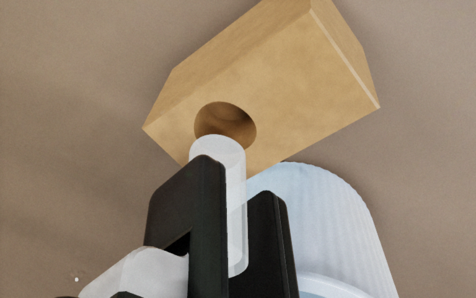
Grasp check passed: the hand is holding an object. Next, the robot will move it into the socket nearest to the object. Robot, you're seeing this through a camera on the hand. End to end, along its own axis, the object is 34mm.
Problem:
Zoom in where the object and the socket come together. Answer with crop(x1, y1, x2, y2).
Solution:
crop(140, 60, 300, 220)
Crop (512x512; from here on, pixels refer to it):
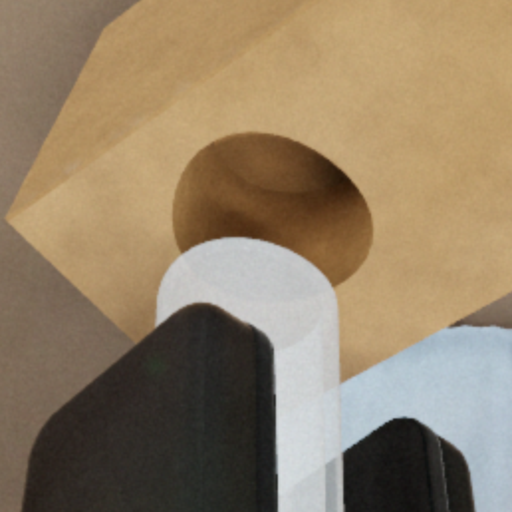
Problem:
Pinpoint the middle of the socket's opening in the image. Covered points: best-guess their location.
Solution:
[269, 222]
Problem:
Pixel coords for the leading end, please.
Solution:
[244, 305]
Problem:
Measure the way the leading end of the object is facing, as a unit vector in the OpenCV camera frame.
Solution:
[-0.03, -0.69, 0.72]
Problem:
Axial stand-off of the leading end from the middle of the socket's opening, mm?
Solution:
4 mm
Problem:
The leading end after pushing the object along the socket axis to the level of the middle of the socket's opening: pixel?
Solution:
[250, 280]
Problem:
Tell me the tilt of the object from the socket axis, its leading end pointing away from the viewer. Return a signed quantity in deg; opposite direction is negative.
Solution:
-5
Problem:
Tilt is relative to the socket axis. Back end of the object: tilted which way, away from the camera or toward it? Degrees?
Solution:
Away from the camera, 5°
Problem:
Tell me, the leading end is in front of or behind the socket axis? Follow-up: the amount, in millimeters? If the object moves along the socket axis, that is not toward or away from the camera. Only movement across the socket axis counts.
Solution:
7 mm behind
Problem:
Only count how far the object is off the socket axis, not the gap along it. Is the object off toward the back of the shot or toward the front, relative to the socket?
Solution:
Toward the back
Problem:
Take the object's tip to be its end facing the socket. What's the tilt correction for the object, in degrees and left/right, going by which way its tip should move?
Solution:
9° right
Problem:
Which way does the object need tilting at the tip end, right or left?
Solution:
Right
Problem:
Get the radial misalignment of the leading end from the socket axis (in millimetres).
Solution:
7
